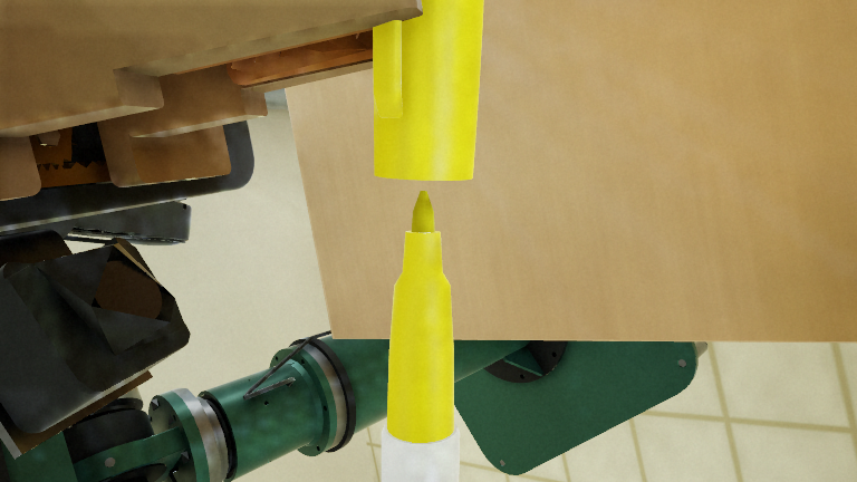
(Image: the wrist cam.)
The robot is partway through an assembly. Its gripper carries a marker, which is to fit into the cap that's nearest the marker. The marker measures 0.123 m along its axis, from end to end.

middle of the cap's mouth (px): (423, 176)
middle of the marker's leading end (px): (423, 190)
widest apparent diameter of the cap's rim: 86 px
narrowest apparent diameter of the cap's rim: 6 px
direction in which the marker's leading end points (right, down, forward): [0.01, -0.99, -0.10]
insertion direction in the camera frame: [0.03, -0.98, -0.19]
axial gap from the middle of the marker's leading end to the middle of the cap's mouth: 2.5 mm
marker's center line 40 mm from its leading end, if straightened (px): (415, 438)
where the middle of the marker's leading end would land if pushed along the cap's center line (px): (424, 173)
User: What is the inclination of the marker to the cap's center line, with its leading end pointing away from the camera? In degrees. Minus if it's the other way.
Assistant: 5
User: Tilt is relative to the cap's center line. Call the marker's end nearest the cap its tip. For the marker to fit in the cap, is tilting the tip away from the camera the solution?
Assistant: No
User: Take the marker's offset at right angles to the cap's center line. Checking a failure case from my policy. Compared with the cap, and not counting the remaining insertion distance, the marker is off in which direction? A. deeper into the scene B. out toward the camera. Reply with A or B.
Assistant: A
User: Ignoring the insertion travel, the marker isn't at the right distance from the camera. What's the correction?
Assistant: Bring it closer to the camera.
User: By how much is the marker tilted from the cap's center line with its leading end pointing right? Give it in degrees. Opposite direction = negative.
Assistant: -1
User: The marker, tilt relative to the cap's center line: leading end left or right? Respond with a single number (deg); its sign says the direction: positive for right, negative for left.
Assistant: -1
